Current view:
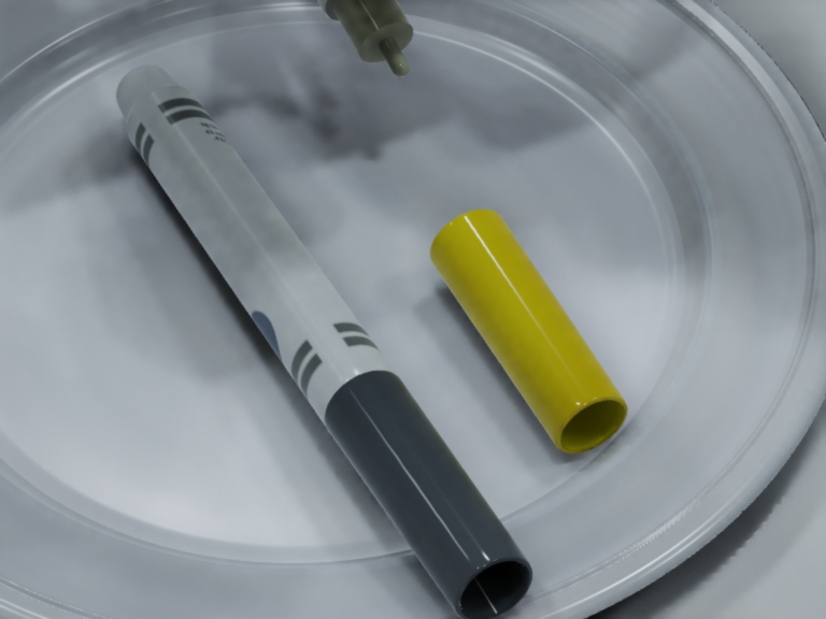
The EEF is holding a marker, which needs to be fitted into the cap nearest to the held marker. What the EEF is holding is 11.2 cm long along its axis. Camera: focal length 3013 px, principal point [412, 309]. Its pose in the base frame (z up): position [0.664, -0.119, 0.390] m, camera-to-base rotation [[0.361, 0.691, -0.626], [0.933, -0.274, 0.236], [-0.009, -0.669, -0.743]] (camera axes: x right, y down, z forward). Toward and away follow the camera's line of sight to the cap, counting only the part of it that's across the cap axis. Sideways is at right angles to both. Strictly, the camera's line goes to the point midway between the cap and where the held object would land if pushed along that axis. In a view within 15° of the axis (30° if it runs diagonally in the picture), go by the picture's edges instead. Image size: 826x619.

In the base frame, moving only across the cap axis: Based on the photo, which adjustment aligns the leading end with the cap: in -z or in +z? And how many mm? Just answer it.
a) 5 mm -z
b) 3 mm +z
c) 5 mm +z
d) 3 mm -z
a
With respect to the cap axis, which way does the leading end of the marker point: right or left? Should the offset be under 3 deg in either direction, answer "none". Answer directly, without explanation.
Left
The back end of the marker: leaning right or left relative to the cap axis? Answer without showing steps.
Right
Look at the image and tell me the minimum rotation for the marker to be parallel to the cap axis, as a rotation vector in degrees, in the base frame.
[1, -9, 1]
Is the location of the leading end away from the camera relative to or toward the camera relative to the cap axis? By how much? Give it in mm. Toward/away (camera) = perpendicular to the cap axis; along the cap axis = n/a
Toward, 3 mm
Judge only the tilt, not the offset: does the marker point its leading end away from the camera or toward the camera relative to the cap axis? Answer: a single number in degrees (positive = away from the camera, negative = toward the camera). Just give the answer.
8
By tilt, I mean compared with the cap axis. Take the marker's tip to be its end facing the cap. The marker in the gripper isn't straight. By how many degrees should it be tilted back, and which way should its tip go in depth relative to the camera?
8°, tip toward the camera
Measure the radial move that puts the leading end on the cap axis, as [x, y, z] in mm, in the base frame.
[0.3, -5.6, -5.5]
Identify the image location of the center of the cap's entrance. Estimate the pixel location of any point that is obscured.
[466, 239]
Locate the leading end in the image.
[404, 75]
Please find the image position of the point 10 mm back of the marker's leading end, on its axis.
[381, 33]
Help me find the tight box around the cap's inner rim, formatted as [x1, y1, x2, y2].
[431, 209, 501, 268]
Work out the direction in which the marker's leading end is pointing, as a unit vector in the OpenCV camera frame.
[0.43, 0.79, -0.45]
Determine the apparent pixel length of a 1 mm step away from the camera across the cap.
3.4
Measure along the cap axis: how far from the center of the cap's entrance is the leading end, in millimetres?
35 mm
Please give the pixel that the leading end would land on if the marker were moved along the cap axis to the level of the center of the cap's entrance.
[496, 207]
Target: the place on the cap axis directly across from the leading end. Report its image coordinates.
[376, 106]
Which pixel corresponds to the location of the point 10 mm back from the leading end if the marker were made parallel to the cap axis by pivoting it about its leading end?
[380, 39]
